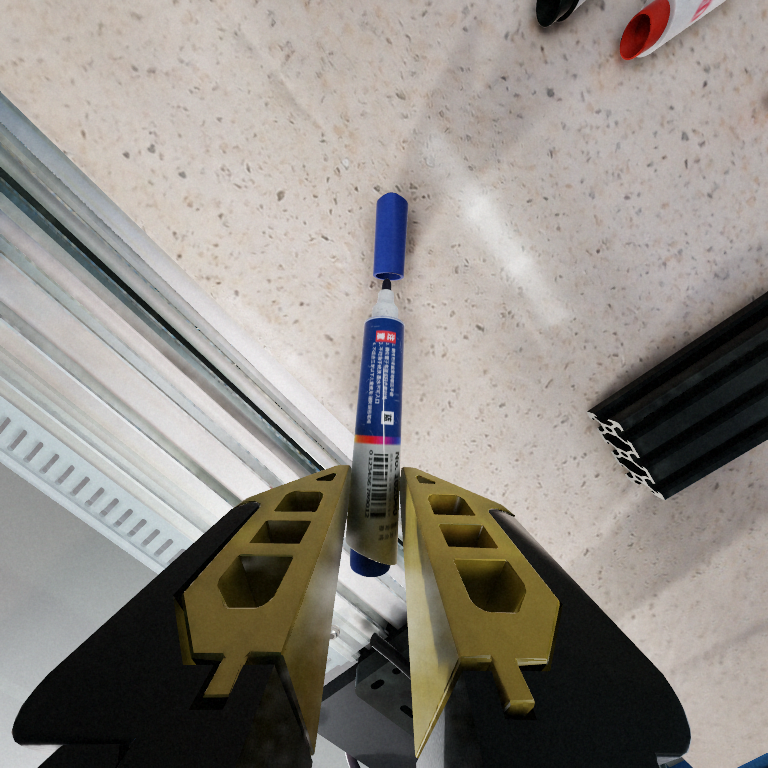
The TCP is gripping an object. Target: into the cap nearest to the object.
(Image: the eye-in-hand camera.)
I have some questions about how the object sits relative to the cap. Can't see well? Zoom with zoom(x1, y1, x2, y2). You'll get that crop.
zoom(330, 230, 440, 340)
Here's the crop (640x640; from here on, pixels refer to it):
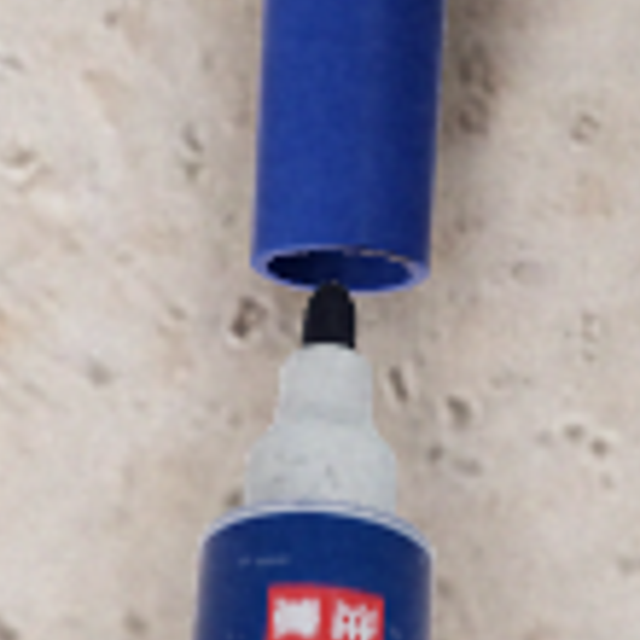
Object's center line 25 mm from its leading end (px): [315, 570]
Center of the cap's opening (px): [339, 272]
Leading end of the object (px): [332, 285]
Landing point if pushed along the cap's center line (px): [334, 250]
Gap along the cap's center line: 3 mm
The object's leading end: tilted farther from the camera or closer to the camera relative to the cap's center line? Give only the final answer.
Farther
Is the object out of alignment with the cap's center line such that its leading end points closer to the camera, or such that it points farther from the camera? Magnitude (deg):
Farther, 23 degrees
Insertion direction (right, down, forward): [0.06, -0.98, -0.19]
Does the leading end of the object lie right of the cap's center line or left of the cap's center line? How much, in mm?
Left, 1 mm
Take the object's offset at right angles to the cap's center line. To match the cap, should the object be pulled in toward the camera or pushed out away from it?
Pushed out
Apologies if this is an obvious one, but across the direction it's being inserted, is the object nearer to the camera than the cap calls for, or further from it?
nearer
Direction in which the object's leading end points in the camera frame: [0.05, -0.98, 0.20]
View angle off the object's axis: 54 degrees
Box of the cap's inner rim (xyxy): [267, 251, 411, 290]
